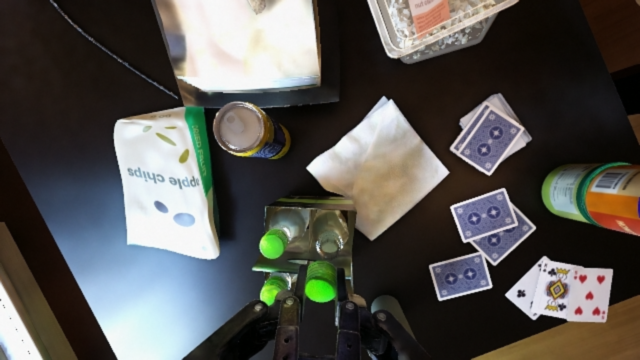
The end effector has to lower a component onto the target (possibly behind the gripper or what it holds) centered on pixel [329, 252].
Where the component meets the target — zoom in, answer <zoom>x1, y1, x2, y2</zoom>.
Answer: <zoom>250, 200, 350, 300</zoom>
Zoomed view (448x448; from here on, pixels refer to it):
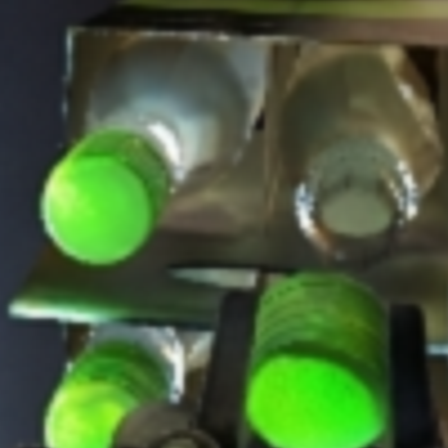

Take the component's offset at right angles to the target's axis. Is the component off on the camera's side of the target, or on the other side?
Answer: the other side

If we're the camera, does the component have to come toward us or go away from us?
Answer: toward us

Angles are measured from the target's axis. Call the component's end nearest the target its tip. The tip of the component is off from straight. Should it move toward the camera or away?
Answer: away

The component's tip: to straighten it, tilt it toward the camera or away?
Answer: Away, by 15°.

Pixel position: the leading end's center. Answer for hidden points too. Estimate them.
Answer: [321, 328]

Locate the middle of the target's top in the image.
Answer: [355, 233]

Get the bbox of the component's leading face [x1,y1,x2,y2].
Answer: [250, 269, 392, 385]

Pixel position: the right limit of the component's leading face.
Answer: [392, 334]

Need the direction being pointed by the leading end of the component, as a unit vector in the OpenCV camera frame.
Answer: [0.04, -0.33, 0.94]

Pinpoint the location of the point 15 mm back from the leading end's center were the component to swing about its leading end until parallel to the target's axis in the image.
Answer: [316, 370]

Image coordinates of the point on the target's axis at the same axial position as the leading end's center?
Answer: [352, 313]

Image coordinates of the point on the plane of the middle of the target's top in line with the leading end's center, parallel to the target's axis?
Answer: [329, 246]
